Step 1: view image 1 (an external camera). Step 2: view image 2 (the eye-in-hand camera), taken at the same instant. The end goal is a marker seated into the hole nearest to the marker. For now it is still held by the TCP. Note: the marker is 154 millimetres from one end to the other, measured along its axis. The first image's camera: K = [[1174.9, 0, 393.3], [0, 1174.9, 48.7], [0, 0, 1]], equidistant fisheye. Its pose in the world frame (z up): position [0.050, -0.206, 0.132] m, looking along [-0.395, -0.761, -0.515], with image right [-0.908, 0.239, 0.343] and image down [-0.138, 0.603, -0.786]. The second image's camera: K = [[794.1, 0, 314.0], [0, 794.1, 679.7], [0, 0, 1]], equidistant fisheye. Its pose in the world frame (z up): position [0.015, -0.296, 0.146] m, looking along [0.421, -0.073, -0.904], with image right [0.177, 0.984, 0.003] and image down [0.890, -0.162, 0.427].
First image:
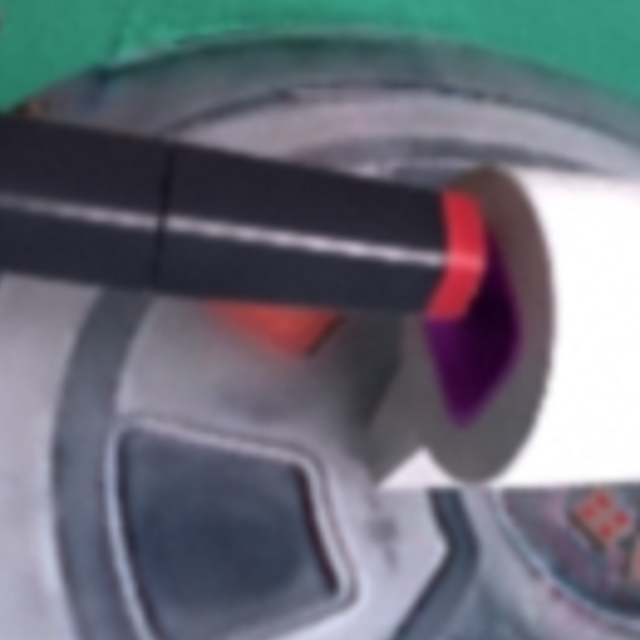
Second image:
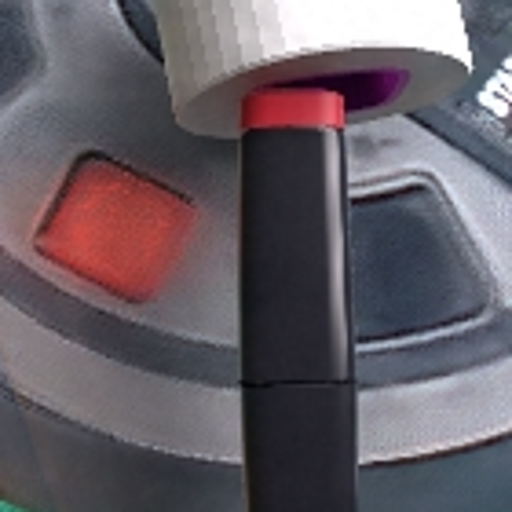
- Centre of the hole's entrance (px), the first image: (469, 324)
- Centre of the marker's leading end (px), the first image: (470, 258)
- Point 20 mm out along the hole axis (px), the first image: (312, 317)
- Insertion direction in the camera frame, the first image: [0.91, 0.14, 0.40]
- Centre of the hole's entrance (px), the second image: (324, 96)
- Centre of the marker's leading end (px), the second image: (289, 96)
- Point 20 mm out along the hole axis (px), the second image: (351, 234)
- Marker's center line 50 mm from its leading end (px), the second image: (299, 470)
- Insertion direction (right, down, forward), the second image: [-0.18, -0.89, -0.42]
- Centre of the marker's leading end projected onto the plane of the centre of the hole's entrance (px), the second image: (288, 88)
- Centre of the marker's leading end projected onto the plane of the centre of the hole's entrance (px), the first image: (479, 258)

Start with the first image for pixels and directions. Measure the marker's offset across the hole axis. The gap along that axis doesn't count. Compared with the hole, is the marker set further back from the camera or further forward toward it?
Further forward

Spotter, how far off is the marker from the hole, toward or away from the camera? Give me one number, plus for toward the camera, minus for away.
+1.7 mm

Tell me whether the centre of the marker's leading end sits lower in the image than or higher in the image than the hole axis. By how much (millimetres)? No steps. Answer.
Higher, 8.0 mm

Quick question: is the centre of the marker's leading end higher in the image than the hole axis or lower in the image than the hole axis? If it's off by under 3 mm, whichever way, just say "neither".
Higher

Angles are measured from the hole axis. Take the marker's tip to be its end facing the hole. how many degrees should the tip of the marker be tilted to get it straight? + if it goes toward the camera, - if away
-10°

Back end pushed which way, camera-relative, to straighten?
Toward the camera.

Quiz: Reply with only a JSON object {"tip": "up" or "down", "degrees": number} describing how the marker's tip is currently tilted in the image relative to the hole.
{"tip": "down", "degrees": 3}
